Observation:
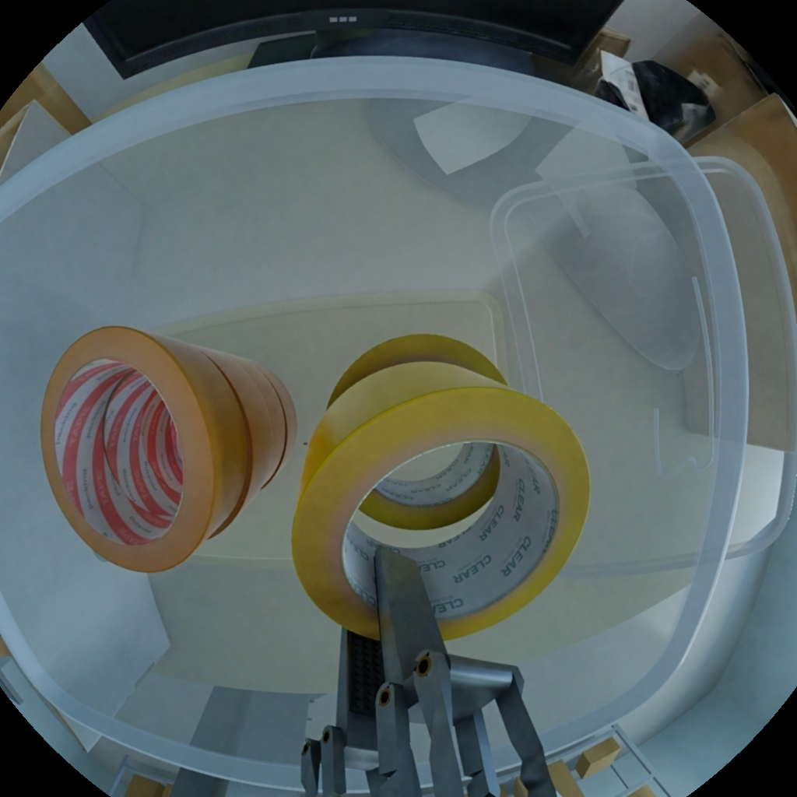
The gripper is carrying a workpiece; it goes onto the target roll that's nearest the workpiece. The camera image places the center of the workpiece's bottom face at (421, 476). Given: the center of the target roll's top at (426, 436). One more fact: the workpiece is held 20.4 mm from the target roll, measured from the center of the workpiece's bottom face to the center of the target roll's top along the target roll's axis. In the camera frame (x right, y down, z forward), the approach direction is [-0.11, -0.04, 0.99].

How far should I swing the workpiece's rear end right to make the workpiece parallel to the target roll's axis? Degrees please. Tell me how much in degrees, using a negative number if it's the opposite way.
-4
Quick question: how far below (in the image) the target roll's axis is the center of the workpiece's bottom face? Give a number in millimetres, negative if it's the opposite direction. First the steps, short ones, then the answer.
Leading end at (421, 476), target roll at (426, 436)
Gap along the axis ≈ 20.4 mm
Pushed straight on, it lands at (415, 467)
Its miss has a component of 31.1 px down in the image
Scale that way ≈ 1.71 px/mm
Offset = 31.1 / 1.71 = 18.2 mm
Answer: 18.2
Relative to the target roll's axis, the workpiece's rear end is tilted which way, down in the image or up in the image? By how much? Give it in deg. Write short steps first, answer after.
Leading end at (421, 476)
50 mm back along its center line: (450, 532)
If it were straight, that would be at (444, 510)
The difference has a component of 22.9 px down in the image
At about 2.36 px/mm, that's 22.9 / 2.36 = 9.7 mm
Its rear end leans asin(9.7 / 50) = 11° that way, so its leading end points up in the image
Answer: 11° down
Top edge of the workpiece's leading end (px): (428, 361)
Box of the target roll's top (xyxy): [322, 333, 519, 530]
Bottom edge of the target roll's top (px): (424, 531)
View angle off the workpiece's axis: 30°
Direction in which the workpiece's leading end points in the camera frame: [-0.17, -0.23, 0.96]
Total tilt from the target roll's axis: 12°
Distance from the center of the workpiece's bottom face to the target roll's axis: 19.2 mm
